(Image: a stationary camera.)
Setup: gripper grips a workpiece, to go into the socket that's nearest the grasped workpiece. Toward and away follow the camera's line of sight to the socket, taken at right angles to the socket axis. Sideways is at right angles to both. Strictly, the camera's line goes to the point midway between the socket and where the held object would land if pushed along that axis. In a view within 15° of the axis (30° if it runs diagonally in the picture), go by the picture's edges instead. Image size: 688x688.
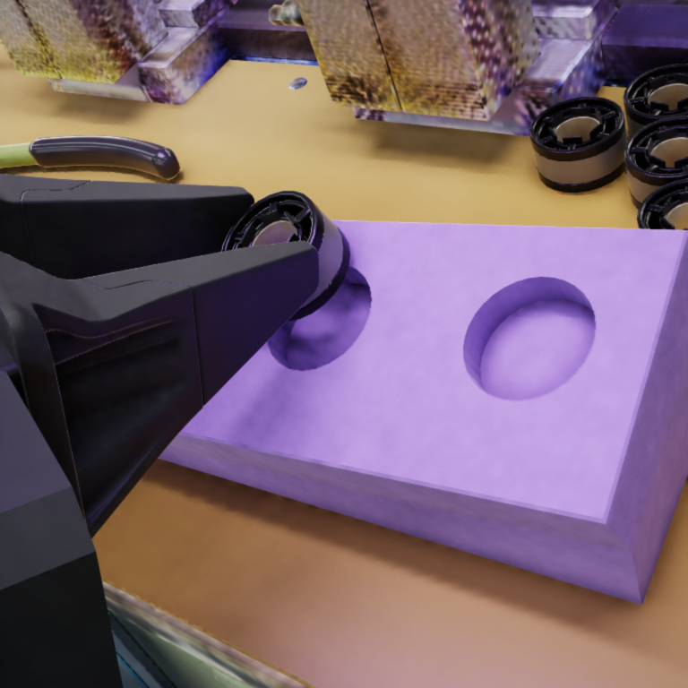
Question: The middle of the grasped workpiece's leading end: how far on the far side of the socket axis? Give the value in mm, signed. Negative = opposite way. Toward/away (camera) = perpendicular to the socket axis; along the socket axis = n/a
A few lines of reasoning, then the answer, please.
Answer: Leading end at [302, 271], socket at [317, 316]
Gap along the axis ≈ 1.8 mm
Pushed straight in, it lands at [306, 275]
Its miss has a component of 36.4 px away from the camera
Scale that way ≈ 3.09 px/mm
Offset = 36.4 / 3.09 = 11.8 mm
Answer: 11.8
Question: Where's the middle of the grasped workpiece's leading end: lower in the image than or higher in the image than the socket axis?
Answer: Higher
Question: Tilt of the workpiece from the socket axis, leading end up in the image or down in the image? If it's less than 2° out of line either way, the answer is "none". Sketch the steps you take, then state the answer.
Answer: Leading end at [302, 271]
10 mm back along its center line: [277, 248]
If it were straight, that would be at [278, 248]
The difference has a component of 1.0 px down in the image
At about 4.53 px/mm, that's 1.0 / 4.53 = 0.2 mm
Its rear end leans asin(0.2 / 10) = 1° that way, so its leading end points up in the image
Answer: none
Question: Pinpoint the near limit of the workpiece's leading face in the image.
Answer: [330, 298]
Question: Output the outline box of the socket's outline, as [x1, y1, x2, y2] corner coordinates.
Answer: [266, 263, 371, 370]
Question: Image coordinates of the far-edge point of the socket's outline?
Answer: [288, 286]
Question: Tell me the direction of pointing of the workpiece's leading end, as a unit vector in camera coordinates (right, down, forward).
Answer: [0.52, 0.45, 0.72]
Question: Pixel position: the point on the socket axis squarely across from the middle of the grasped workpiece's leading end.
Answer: [313, 312]
